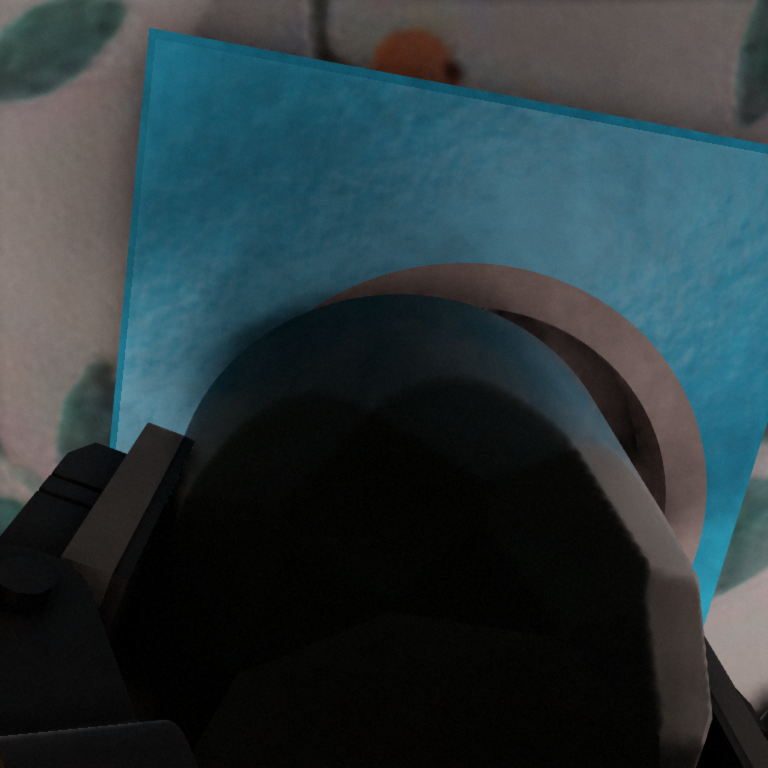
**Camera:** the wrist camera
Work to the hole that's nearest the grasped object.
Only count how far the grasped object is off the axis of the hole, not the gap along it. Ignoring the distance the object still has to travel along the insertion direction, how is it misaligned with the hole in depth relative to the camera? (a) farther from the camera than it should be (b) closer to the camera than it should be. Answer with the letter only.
b

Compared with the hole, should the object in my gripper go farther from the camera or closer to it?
It should go farther from the camera.

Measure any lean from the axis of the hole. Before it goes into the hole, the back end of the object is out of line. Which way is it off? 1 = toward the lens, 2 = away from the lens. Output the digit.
2

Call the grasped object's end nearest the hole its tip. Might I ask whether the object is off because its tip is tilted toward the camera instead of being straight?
Yes

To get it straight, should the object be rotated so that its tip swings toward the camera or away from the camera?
Away from the camera

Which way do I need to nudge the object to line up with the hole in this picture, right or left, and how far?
Right, 10 mm

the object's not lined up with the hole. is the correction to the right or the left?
to the right

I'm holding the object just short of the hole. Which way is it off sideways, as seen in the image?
Left.
